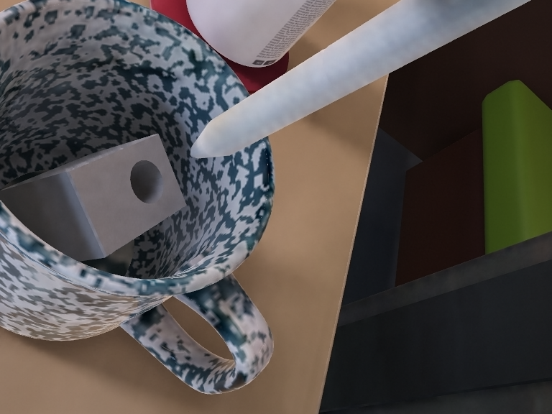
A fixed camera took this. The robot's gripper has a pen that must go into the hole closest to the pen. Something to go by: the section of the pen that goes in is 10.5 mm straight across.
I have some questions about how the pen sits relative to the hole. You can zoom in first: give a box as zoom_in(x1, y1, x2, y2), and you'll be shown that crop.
zoom_in(50, 30, 330, 310)
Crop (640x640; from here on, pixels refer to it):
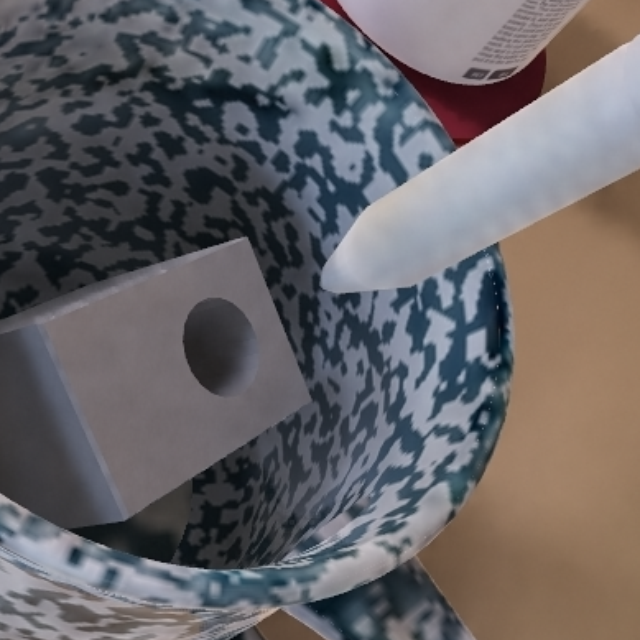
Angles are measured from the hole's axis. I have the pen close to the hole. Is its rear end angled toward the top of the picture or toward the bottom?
Top
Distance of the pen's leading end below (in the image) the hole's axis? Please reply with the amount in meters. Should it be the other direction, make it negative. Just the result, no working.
-0.0048
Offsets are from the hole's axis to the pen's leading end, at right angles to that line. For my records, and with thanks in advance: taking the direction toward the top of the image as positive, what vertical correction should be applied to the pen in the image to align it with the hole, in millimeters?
-4.8 mm
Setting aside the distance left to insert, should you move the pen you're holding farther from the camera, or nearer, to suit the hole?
Farther
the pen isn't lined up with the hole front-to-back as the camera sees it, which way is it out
forward, toward the camera
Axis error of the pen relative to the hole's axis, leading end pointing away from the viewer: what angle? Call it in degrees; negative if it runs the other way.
15.4
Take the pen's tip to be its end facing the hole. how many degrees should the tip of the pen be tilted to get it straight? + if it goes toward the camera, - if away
+15.4°
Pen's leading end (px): x=324, y=284
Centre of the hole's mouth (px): x=222, y=347
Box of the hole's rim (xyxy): [183, 297, 258, 397]
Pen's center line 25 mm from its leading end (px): x=438, y=218
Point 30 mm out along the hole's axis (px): x=387, y=307
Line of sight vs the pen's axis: 35.9 degrees
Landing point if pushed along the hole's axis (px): x=192, y=319
